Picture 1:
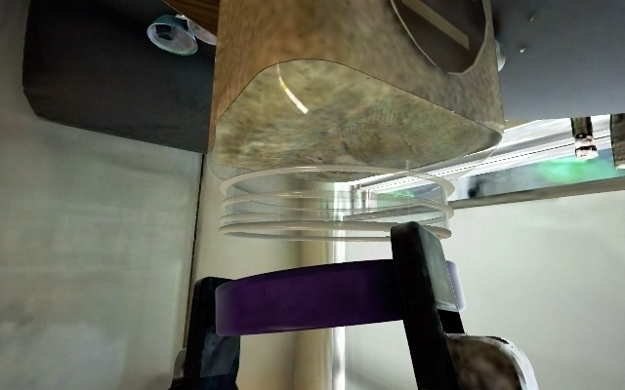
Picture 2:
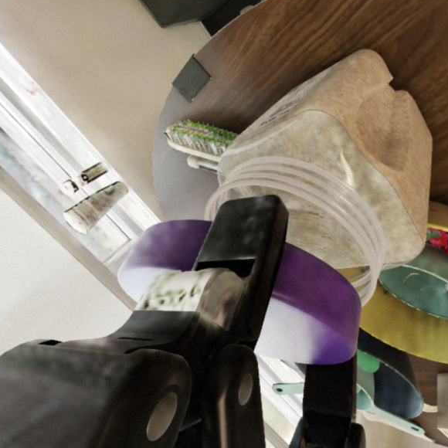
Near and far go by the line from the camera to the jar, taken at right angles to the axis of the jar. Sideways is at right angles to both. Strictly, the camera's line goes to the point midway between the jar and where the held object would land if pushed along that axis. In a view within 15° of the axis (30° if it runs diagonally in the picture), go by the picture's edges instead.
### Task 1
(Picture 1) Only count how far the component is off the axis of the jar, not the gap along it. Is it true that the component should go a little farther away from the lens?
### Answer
No
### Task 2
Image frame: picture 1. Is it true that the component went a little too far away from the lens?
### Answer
Yes
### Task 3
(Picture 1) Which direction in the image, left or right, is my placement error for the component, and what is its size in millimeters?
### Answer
Right, 1 mm
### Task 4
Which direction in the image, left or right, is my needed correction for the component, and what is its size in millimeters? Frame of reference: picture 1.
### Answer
Left, 1 mm
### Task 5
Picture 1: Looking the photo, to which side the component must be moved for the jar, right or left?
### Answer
Left
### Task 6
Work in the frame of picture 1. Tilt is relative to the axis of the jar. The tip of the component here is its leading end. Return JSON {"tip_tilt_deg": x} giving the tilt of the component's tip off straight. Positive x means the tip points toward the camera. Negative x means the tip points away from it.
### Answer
{"tip_tilt_deg": -11}
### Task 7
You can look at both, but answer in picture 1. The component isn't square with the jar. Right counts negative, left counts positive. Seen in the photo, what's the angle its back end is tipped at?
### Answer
-7°
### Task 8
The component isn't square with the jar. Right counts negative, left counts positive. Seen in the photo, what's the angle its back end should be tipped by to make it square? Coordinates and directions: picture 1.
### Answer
7°
